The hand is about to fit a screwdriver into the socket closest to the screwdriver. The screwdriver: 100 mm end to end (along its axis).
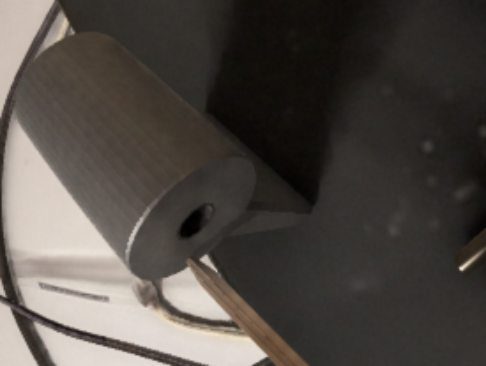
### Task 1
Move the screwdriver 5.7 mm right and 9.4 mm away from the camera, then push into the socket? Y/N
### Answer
No. That move goes the wrong way. Swing the screwdriver's back end 4° away from the camera, pivoting on its leading end. Shift the screwdriver 5.7 mm right and 9.4 mm towards the camera. Then slide it straight in.
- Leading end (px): (188, 258)
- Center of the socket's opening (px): (195, 222)
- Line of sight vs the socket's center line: 64°
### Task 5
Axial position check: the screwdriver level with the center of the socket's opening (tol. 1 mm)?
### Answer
Yes
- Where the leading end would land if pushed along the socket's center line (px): (188, 257)
